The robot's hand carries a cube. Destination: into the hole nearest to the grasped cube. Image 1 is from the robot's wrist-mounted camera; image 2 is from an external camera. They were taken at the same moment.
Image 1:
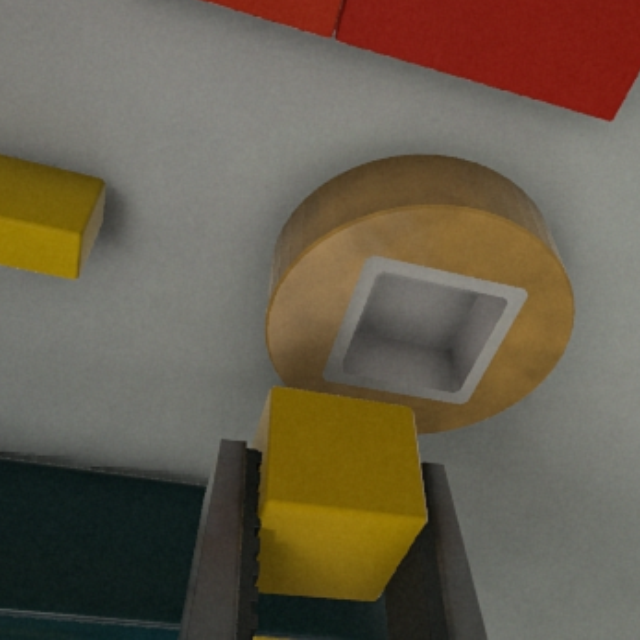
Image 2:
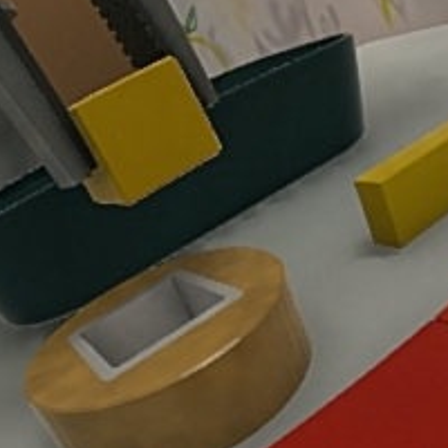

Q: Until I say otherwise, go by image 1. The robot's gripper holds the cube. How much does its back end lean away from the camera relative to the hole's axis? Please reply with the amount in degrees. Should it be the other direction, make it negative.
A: 0.9

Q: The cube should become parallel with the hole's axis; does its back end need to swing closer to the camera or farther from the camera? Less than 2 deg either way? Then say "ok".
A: ok

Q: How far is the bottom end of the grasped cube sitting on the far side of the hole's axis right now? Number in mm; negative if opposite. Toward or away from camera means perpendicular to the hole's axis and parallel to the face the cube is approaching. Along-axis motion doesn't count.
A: 0.5

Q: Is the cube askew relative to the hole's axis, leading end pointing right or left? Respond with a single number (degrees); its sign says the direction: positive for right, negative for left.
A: -0.9

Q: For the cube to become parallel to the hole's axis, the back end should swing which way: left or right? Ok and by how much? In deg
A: left, 0.9 deg
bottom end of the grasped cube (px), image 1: (325, 439)
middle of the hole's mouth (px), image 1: (421, 337)
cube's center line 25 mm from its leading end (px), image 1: (326, 549)
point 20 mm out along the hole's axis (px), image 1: (430, 400)
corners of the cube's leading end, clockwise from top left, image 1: (271, 381), (414, 403), (370, 489), (241, 473)
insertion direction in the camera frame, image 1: [-0.07, -0.65, 0.75]
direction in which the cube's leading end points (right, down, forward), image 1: [-0.09, -0.66, 0.74]
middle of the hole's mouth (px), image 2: (147, 317)
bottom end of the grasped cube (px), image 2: (155, 178)
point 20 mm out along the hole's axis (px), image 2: (111, 249)
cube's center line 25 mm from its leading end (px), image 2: (110, 94)
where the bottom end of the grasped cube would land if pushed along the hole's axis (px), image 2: (200, 270)
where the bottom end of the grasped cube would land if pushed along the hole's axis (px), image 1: (325, 345)
